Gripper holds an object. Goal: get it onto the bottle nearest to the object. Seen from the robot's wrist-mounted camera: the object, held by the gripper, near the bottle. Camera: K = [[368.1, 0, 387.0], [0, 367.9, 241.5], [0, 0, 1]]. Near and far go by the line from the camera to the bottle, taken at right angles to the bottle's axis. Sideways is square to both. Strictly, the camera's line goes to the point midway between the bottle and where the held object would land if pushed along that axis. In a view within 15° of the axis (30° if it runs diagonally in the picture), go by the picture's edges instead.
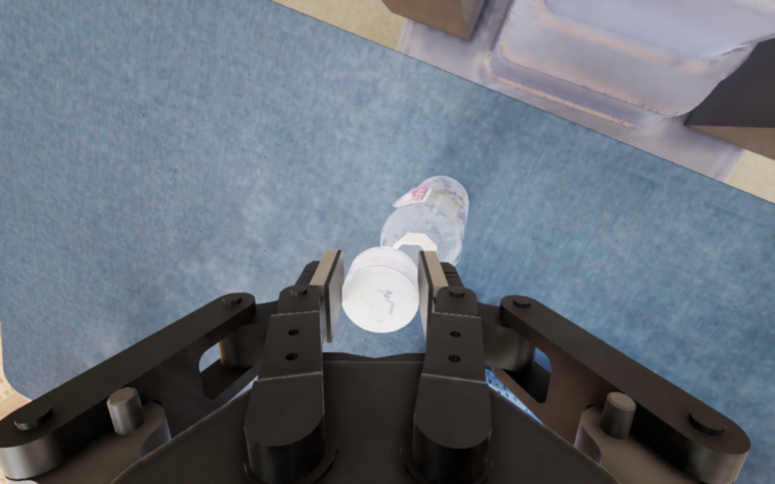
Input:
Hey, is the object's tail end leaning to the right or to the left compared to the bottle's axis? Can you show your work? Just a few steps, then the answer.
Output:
Leading end at [384, 277]
20 mm back along its center line: [379, 299]
If it were straight, that would be at [372, 296]
The difference has a component of 7.9 px to the right
At about 2.38 px/mm, that's 7.9 / 2.38 = 3.3 mm
Its tail end leans asin(3.3 / 20) = 9° that way, so its leading end points to the left
So: right
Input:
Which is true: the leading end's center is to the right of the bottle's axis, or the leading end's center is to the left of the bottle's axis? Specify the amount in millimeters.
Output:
8.3 mm left
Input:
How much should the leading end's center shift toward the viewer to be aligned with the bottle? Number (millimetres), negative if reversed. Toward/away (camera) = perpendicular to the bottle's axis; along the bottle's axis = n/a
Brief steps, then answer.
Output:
Leading end at [384, 277], bottle at [410, 263]
Gap along the axis ≈ 40.3 mm
Pushed straight on, it lands at [401, 249]
Its miss has a component of 7.6 px toward the viewer
Scale that way ≈ 1.6 px/mm
Offset = 7.6 / 1.6 = 4.7 mm
So: -4.7
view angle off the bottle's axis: 24°
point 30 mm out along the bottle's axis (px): [399, 284]
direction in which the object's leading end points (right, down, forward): [0.08, -0.37, 0.92]
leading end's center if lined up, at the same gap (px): [395, 293]
